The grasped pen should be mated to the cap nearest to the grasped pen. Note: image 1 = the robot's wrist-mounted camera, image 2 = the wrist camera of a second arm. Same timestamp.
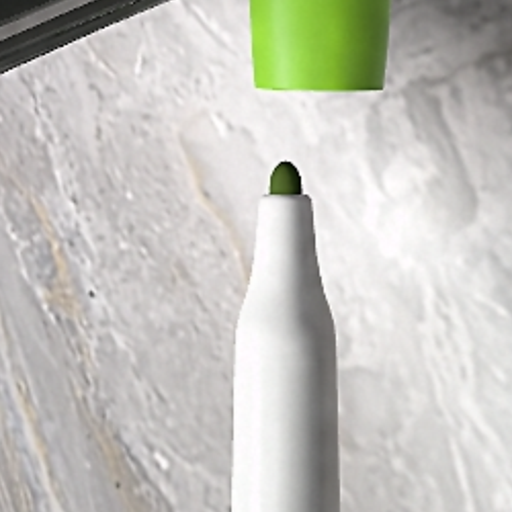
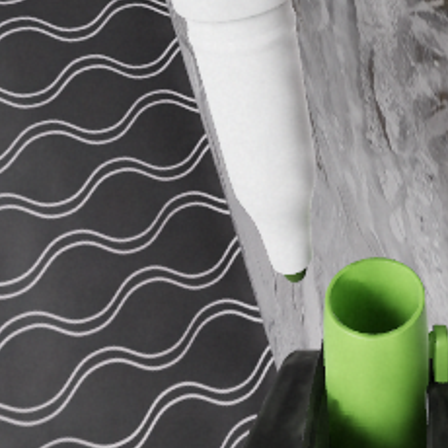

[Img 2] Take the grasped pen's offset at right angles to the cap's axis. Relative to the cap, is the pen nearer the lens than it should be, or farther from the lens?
Nearer

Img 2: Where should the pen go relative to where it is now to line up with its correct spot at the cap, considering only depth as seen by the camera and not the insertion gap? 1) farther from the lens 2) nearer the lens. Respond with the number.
1

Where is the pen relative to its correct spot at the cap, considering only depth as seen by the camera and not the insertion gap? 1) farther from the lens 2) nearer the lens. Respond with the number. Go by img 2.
2

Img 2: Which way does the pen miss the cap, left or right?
left

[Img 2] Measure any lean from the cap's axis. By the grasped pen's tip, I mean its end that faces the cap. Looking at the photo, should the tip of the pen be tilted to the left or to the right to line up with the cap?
To the left.

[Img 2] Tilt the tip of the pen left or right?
Left

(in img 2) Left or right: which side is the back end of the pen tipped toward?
Left
